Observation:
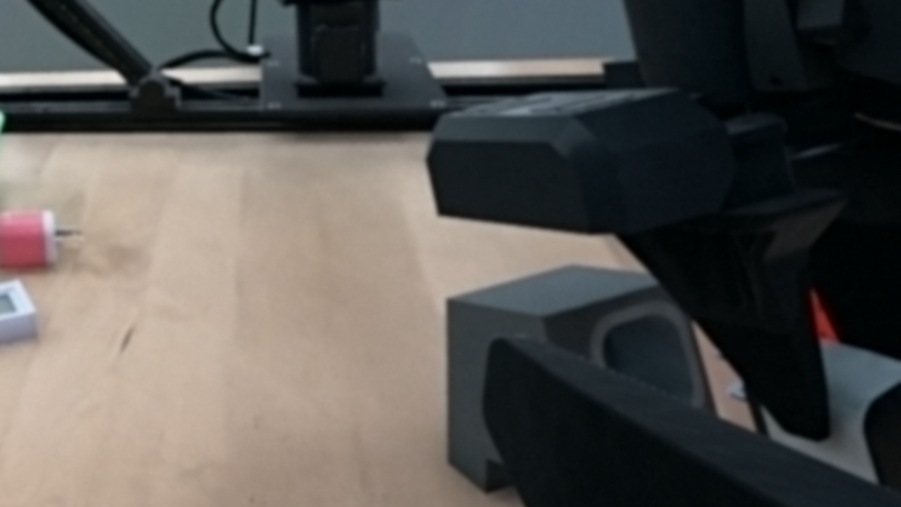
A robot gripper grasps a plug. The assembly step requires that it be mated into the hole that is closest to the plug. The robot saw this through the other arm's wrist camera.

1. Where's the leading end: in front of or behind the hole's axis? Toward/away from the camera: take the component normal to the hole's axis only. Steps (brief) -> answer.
Leading end at [725, 368], hole at [648, 369]
Gap along the axis ≈ 28.4 mm
Pushed straight in, it lands at [643, 352]
Its miss has a component of 5.7 px toward the viewer
Scale that way ≈ 2.6 px/mm
Offset = 5.7 / 2.6 = 2.2 mm
So: in front
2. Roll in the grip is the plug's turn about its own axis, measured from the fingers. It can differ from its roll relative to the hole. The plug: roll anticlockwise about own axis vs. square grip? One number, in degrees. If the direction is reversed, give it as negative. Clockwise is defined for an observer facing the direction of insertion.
13
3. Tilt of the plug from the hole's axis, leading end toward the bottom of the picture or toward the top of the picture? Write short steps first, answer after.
Leading end at [725, 368]
30 mm back along its center line: [833, 407]
If it were straight, that would be at [829, 389]
The difference has a component of 17.1 px toward the bottom of the picture
At about 3.77 px/mm, that's 17.1 / 3.77 = 4.5 mm
Its back end leans asin(4.5 / 30) = 9° that way, so its leading end points toward the top of the picture
So: up
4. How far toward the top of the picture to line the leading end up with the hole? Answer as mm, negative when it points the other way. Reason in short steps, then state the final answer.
Leading end at [725, 368], hole at [648, 369]
Gap along the axis ≈ 28.4 mm
Pushed straight in, it lands at [643, 352]
Its miss has a component of 15.9 px toward the top of the picture
Scale that way ≈ 3.1 px/mm
Offset = 15.9 / 3.1 = 5.1 mm
So: -5.1
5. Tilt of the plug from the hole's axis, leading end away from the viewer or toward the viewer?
toward
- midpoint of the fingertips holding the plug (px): [846, 421]
